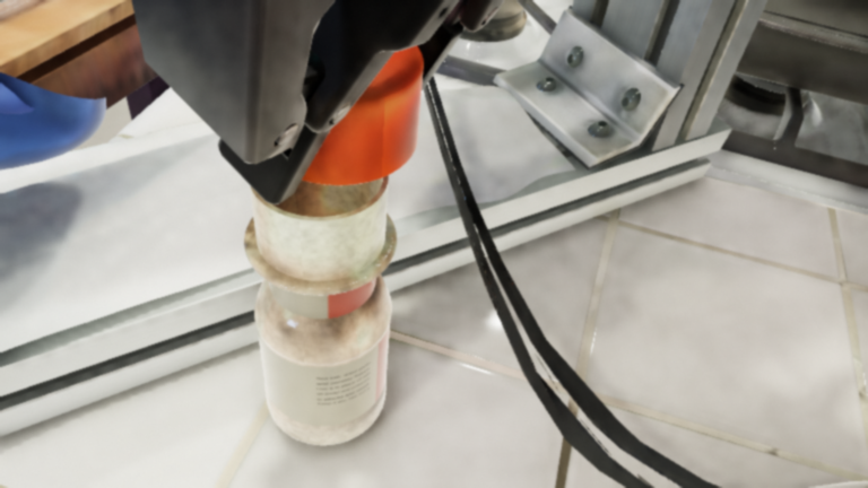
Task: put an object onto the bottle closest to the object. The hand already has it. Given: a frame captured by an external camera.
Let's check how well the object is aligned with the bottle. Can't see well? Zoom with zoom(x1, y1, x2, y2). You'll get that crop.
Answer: zoom(180, 0, 490, 310)
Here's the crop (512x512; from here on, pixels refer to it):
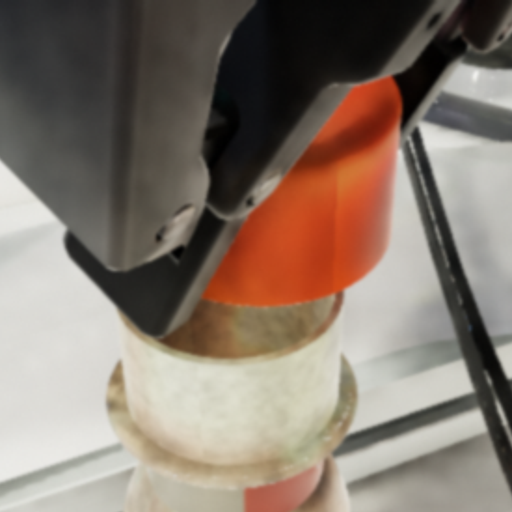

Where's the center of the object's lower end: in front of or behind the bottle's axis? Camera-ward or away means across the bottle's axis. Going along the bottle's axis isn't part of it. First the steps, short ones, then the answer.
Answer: Lower end at (262, 224), bottle at (230, 287)
Gap along the axis ≈ 9.1 mm
Pushed straight on, it lands at (262, 268)
Its miss has a component of 19.2 px away from the viewer
Scale that way ≈ 3.76 px/mm
Offset = 19.2 / 3.76 = 5.1 mm
=> behind

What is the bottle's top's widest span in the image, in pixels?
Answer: 230

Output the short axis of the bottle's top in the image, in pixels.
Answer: 145

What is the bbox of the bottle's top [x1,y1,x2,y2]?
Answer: [113, 220, 343, 365]

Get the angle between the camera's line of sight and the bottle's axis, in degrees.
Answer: 51

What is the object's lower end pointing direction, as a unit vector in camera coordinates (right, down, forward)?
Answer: [-0.08, 0.71, 0.70]

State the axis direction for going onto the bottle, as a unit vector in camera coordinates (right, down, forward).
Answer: [-0.09, 0.71, 0.70]

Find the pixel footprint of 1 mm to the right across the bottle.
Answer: 6.1

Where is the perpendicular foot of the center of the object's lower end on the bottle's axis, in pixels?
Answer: (229, 243)
